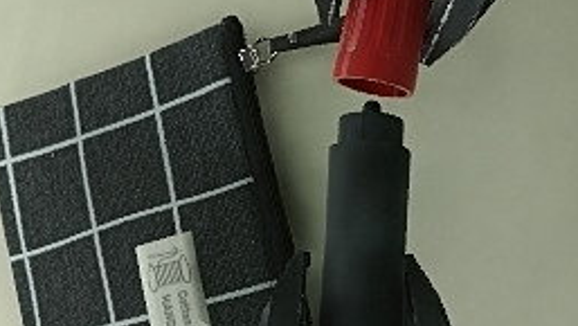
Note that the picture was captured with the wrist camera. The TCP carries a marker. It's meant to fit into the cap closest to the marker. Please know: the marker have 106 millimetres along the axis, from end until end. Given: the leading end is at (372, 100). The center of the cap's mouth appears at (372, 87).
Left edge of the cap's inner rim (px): (337, 80)
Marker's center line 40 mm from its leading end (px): (363, 271)
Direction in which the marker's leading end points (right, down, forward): [0.05, -0.99, 0.14]
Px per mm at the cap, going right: 4.3
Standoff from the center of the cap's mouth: 2.8 mm
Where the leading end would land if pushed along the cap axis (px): (374, 88)
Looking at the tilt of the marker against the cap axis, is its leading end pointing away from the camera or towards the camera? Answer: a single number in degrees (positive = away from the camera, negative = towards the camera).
10
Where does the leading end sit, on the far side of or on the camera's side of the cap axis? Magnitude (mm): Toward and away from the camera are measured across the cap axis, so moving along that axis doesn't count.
Hard to tell from this view: somewhere between 7.0 mm to the camera's side and 5.0 mm to the far side. I'd look again from closer, or from another side.
